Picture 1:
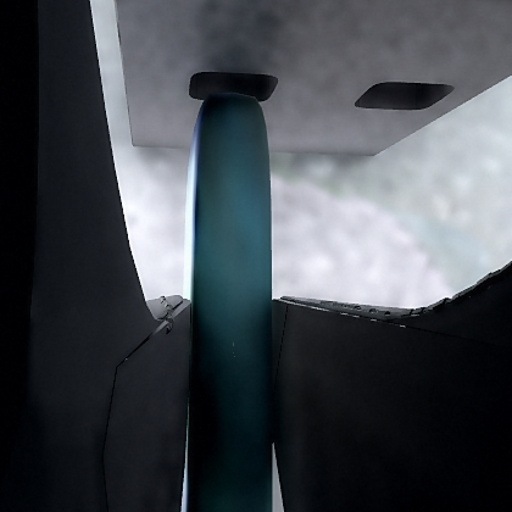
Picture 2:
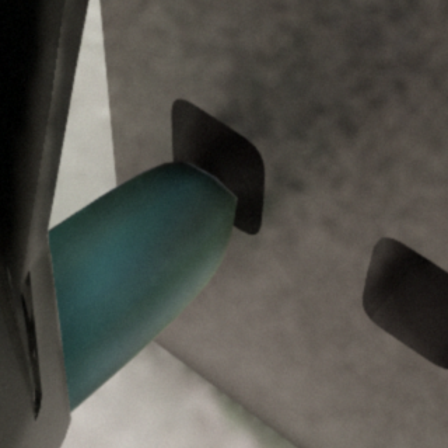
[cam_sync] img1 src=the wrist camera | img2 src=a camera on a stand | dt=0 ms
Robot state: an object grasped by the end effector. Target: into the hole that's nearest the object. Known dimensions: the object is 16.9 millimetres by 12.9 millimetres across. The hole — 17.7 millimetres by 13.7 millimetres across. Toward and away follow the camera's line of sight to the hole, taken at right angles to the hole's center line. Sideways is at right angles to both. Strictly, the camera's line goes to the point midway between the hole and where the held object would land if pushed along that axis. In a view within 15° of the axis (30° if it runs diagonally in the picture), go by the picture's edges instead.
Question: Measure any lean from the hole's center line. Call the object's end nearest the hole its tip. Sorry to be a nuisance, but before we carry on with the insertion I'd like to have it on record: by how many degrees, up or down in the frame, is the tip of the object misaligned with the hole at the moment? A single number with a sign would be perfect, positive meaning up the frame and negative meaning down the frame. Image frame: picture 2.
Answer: -5°
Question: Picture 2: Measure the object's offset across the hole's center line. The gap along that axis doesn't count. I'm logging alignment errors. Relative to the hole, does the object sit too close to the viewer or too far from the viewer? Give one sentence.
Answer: It sits too far from the viewer.
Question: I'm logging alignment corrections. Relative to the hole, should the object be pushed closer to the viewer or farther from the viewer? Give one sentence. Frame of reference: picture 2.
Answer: It should be pushed closer to the viewer.
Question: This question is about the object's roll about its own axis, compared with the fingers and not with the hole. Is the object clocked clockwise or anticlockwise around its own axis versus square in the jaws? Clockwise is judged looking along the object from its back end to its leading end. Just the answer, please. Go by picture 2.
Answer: clockwise
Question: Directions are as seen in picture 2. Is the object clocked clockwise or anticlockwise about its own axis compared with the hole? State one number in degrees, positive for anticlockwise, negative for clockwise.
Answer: -4
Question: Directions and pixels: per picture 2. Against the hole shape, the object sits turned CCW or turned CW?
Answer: CW
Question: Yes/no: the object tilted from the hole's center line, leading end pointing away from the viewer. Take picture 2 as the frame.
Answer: yes
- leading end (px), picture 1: (228, 100)
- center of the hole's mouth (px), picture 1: (232, 88)
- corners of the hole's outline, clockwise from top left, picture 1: (192, 70), (283, 75), (266, 103), (186, 99)
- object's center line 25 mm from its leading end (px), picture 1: (226, 245)
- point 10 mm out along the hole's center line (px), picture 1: (230, 149)
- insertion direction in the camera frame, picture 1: [0.01, -1.00, 0.06]
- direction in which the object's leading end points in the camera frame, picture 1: [0.00, -0.97, 0.23]
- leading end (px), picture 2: (212, 202)
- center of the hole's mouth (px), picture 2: (217, 169)
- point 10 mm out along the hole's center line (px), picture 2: (159, 223)
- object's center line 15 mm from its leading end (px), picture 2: (126, 270)
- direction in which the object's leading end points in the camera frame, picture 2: [0.56, -0.52, 0.64]
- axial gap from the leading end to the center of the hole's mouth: 0.6 mm
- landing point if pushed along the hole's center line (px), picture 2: (215, 199)
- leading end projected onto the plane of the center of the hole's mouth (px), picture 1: (228, 97)
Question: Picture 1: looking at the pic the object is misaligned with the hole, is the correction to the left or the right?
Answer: to the right
